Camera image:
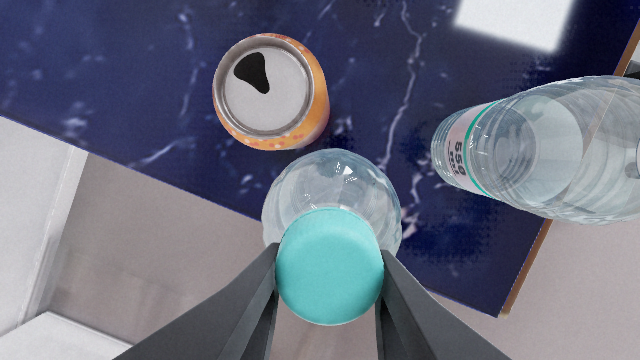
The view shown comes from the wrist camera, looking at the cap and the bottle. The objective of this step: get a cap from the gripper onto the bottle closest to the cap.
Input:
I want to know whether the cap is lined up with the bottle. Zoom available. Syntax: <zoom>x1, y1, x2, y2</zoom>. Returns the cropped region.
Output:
<zoom>250, 180, 420, 350</zoom>
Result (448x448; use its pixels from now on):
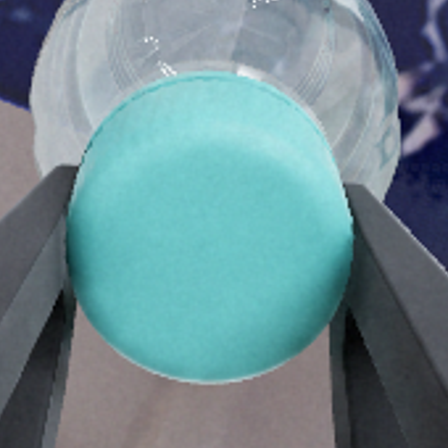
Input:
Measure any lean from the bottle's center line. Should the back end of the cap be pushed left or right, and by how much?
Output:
Left, 2°
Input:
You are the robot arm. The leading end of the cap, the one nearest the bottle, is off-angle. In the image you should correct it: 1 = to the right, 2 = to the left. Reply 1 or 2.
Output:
1
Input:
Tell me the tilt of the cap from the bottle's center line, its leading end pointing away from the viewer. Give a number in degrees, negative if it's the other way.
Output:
-6
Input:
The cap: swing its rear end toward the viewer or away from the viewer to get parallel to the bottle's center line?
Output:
toward
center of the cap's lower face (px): [207, 195]
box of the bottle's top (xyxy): [77, 60, 340, 317]
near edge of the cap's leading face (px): [218, 70]
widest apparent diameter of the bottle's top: 264 px
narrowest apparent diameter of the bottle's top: 253 px
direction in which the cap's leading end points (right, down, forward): [0.02, -0.20, 0.98]
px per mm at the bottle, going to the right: 8.2
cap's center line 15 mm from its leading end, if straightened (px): [204, 238]
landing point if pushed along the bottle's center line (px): [208, 191]
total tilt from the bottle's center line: 7°
